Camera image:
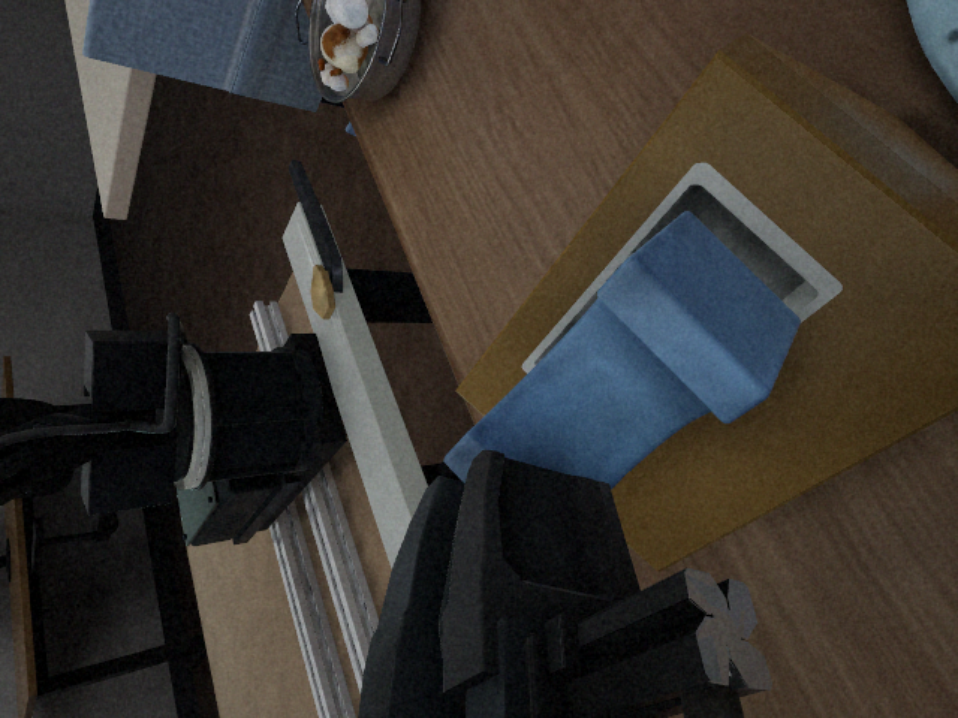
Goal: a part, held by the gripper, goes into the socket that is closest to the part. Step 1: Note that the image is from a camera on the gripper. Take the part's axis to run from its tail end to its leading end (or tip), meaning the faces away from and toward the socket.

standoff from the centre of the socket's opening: 21.3 mm

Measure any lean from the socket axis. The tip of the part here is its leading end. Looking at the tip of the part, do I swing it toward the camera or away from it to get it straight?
Toward

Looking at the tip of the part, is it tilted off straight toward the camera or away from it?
Away
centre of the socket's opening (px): (654, 334)
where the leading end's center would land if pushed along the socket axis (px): (665, 319)
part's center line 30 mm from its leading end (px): (584, 435)
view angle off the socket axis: 32.8°
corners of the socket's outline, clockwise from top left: (694, 180), (826, 290), (625, 449), (530, 366)
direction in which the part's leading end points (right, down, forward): [0.49, -0.42, 0.77]

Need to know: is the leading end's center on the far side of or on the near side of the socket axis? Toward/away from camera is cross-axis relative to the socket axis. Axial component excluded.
near side

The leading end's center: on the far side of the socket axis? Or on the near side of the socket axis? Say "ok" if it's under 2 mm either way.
near side
